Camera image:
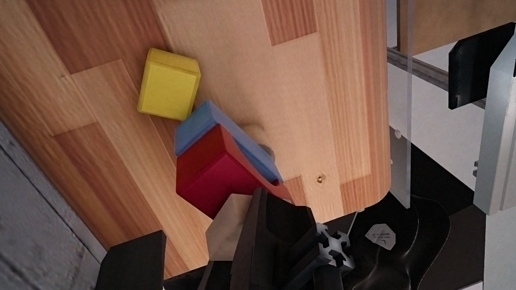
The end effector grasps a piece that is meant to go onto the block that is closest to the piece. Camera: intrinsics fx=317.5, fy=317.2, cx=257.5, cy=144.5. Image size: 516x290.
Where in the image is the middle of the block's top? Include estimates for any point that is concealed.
x=245, y=209

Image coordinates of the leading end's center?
x=247, y=215

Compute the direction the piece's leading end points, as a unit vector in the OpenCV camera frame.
[-0.26, -0.70, 0.67]

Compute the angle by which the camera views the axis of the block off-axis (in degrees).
43°

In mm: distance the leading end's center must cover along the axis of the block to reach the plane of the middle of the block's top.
6.0 mm

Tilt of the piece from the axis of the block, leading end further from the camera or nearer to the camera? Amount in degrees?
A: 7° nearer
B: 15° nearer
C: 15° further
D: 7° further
B

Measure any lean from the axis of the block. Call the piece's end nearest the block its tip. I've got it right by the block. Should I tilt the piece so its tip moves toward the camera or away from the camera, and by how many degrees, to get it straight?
Tip away from the camera, 15°

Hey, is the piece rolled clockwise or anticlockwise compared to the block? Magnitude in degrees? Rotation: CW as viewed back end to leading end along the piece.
Anticlockwise, 27°

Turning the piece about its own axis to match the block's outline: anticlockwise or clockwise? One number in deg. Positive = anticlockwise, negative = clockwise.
-27

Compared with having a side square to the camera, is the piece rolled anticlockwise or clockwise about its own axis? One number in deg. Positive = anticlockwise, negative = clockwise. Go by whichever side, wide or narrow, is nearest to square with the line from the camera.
-35

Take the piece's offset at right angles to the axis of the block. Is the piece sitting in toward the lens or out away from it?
in

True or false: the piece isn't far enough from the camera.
True
